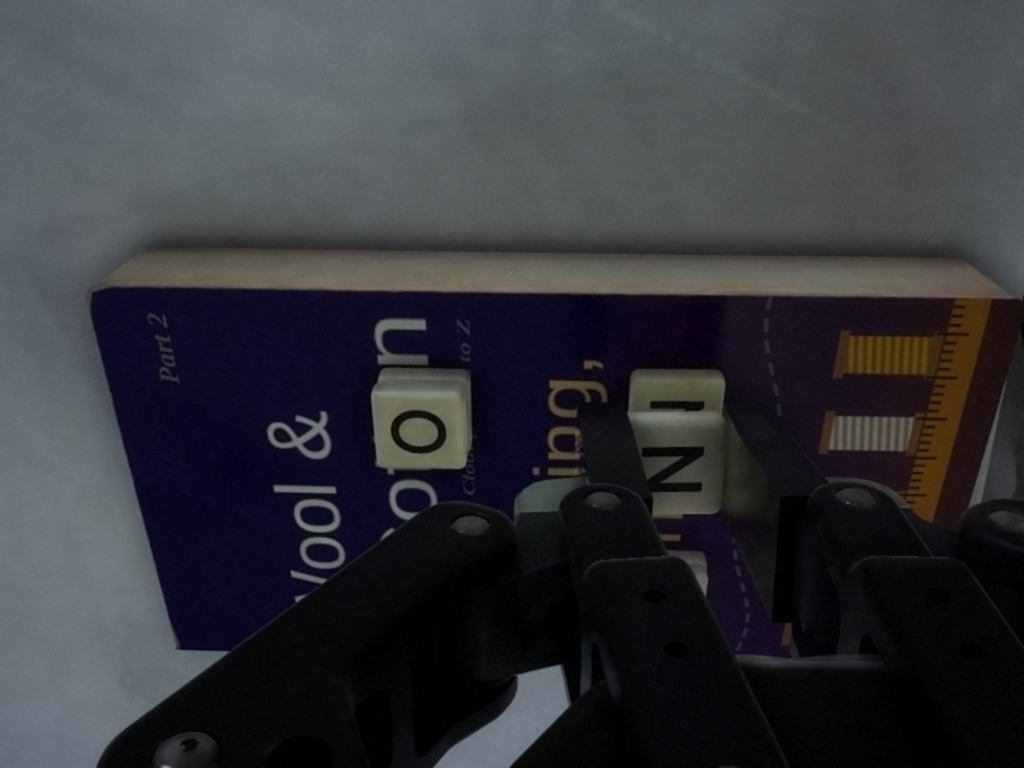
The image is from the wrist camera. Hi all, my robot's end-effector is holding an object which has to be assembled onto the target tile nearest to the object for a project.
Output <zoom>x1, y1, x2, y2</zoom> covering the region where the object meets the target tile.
<zoom>560, 270, 800, 510</zoom>
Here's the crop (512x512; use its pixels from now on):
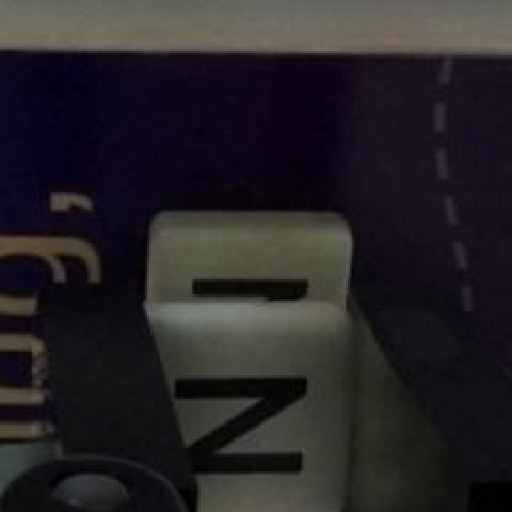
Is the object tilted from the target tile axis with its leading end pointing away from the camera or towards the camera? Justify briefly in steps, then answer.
Leading end at (231, 403)
10 mm back along its center line: (250, 454)
If it were straight, that would be at (243, 471)
The difference has a component of 14.9 px towards the camera
At about 9.84 px/mm, that's 14.9 / 9.84 = 1.5 mm
Its rear end leans asin(1.5 / 10) = 9° that way, so its leading end points away from the camera
=> Away
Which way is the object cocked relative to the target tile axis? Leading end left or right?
Left
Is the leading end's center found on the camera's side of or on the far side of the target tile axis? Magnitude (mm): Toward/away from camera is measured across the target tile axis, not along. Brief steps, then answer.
Leading end at (231, 403), target tile at (247, 317)
Gap along the axis ≈ 22.7 mm
Pushed straight on, it lands at (207, 270)
Its miss has a component of 54.1 px towards the camera
Scale that way ≈ 8.73 px/mm
Offset = 54.1 / 8.73 = 6.2 mm
=> Camera's side, 6.2 mm
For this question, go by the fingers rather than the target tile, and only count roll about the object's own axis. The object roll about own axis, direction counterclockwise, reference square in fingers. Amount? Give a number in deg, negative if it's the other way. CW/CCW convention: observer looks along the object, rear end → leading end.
+1
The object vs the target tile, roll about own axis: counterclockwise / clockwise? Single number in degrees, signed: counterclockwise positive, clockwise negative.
0
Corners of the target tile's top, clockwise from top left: (153, 230), (357, 232), (337, 400), (143, 398)
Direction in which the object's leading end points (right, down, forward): [0.00, -0.35, 0.94]
